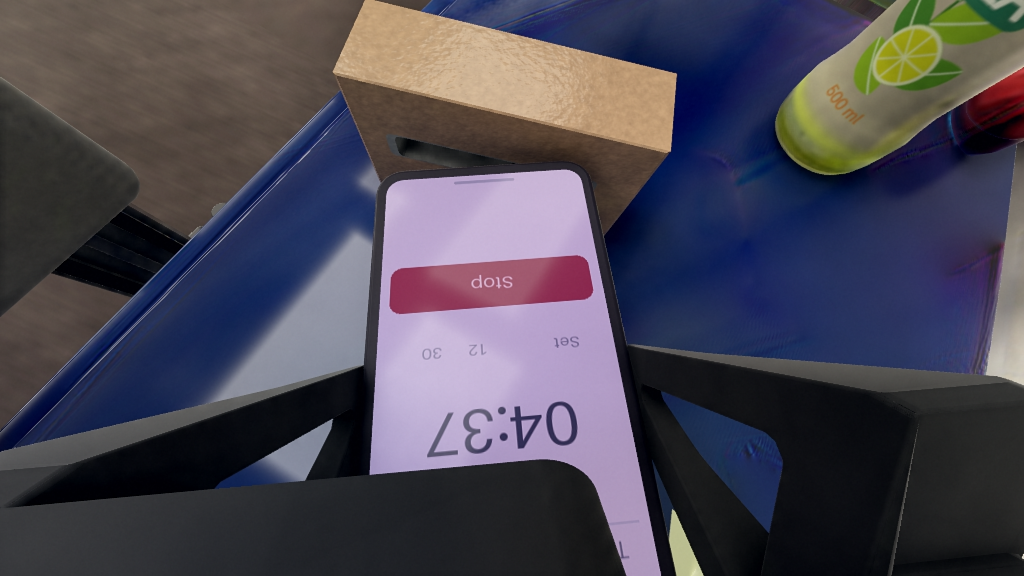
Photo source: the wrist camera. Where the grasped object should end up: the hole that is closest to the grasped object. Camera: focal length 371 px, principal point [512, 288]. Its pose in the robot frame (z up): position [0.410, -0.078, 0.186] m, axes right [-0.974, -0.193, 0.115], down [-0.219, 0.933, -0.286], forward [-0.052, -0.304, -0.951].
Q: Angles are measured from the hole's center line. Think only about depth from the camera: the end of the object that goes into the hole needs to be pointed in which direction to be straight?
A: Toward the camera
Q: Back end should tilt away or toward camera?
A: away
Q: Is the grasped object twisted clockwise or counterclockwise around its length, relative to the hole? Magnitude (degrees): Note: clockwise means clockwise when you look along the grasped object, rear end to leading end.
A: 6° counterclockwise
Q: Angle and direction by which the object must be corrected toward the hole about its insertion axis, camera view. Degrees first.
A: 6° clockwise
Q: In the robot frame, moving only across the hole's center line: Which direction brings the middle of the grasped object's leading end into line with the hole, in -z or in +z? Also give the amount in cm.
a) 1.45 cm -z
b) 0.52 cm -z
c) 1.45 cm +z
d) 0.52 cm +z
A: a
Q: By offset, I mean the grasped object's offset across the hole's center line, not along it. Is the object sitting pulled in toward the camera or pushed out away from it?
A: Pulled in toward the camera, 14.3 mm.
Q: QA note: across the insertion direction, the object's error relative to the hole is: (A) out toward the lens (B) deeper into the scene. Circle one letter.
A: A
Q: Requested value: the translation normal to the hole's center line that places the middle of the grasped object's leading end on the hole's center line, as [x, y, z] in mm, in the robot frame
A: [-1.3, 0.0, -14.5]
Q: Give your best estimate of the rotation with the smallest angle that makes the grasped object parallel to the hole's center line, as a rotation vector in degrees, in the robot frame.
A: [-7, 0, -15]
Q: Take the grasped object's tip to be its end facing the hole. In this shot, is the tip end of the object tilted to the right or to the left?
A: It's tilted to the left.
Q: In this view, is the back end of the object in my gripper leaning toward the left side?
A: No
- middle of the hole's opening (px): [491, 167]
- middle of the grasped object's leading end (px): [484, 171]
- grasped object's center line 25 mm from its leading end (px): [488, 226]
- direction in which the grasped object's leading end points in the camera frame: [-0.09, -0.91, 0.40]
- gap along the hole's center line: 1.25 cm
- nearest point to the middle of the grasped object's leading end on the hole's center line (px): [485, 192]
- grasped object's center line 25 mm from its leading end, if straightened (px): [469, 229]
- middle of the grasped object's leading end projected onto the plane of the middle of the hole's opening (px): [490, 144]
